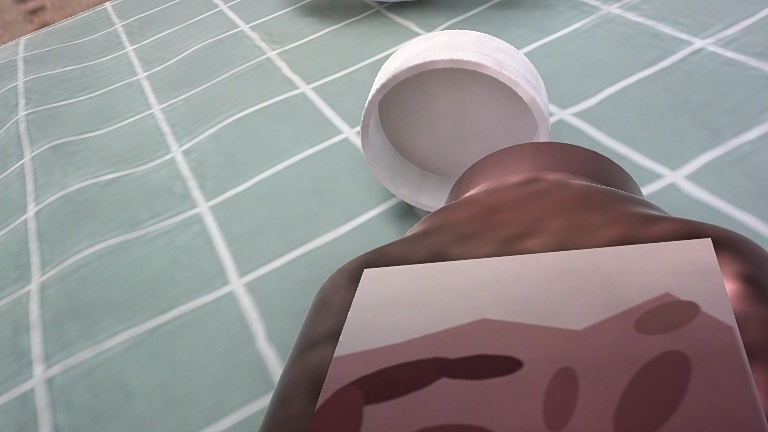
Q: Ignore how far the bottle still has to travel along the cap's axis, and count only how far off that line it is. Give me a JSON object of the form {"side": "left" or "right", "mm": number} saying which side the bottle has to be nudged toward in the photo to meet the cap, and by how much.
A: {"side": "left", "mm": 18.6}
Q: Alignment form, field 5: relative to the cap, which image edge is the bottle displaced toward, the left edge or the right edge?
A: Right edge
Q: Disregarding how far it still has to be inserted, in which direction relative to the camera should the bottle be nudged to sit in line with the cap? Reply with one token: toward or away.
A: away
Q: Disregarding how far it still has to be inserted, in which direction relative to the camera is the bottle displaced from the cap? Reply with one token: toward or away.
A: toward
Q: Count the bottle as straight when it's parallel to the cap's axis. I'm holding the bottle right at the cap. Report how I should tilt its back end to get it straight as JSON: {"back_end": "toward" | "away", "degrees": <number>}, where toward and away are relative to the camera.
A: {"back_end": "away", "degrees": 6}
